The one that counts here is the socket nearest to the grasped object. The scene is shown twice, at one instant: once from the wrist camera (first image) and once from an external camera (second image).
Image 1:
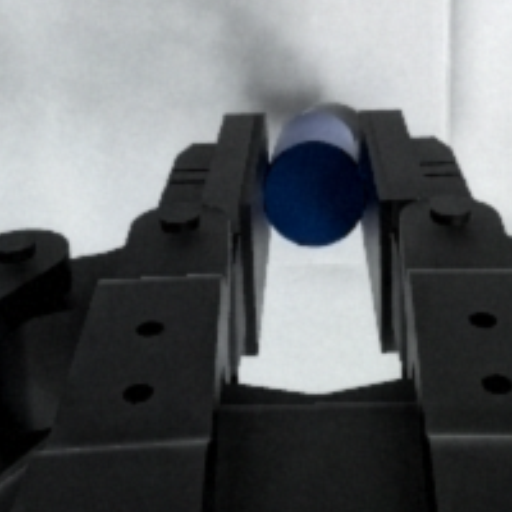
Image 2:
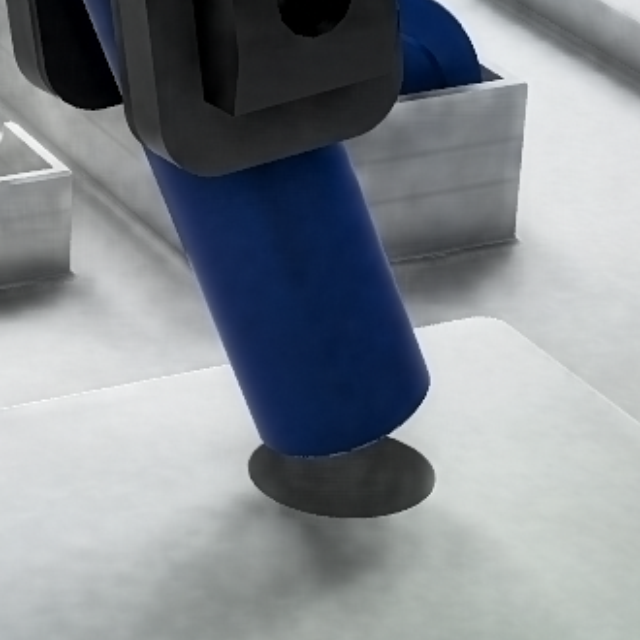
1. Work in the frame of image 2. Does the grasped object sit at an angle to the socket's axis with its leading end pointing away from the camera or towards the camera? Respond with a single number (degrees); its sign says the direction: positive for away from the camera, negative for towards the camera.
6
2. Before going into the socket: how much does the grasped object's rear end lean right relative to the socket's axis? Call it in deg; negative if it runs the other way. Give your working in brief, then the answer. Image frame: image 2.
Leading end at (345, 406)
20 mm back along its center line: (272, 219)
If it were straight, that would be at (359, 200)
The difference has a component of 84.9 px left
At about 11.67 px/mm, that's 84.9 / 11.67 = 7.3 mm
Its rear end leans asin(7.3 / 20) = 21° that way, so its leading end points right
So: -21
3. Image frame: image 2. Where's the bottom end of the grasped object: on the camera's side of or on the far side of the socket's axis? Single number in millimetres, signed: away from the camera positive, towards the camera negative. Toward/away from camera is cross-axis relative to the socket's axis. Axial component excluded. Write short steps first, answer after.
Image 2: leading end at (345, 406), socket at (341, 470)
Image 1: leading end at (315, 150), socket at (332, 139)
Let g be the gap along the axis, d the offset away from image 2's camera, and s the offset to the right in image 2
s ≈ -0.1 mm
In image 2 it looks 5.7 mm out along the axis: 0.88 g + 0.48 d = 5.7
In image 1 it looks -2.8 mm across the axis (right is positive): 0.94 d - 0.35 s = -2.8
Solving: g = 8.1 mm, d = -3.0 mm
So: -3.0
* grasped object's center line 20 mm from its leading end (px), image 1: (315, 165)
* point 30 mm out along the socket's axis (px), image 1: (316, 218)
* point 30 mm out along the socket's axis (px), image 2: (362, 166)
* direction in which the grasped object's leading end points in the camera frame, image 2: [0.35, 0.83, 0.43]
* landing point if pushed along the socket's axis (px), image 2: (339, 486)
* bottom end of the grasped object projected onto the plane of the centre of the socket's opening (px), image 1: (319, 132)
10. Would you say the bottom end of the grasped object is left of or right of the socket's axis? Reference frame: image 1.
left
